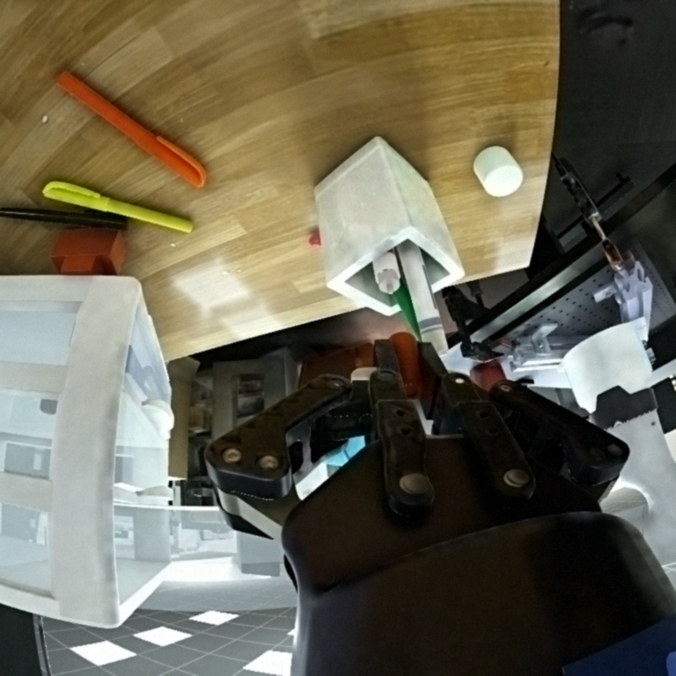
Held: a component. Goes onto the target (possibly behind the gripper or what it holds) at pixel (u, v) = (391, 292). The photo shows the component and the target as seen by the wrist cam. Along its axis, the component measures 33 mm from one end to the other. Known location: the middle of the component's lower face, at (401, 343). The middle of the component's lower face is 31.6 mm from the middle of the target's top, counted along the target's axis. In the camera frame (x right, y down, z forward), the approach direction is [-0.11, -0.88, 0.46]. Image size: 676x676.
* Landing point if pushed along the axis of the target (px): (390, 292)
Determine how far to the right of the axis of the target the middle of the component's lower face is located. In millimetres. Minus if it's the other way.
-0.4
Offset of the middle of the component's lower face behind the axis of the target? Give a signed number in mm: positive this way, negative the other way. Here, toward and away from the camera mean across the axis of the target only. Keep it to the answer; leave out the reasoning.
-0.3
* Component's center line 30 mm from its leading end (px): (408, 386)
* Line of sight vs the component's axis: 40 deg
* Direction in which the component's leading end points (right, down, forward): [0.03, -0.62, 0.78]
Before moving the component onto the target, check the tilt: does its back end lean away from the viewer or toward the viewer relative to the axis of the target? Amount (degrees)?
Toward, 26 deg
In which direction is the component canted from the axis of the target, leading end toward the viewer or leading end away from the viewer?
Away
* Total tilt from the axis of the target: 26 deg
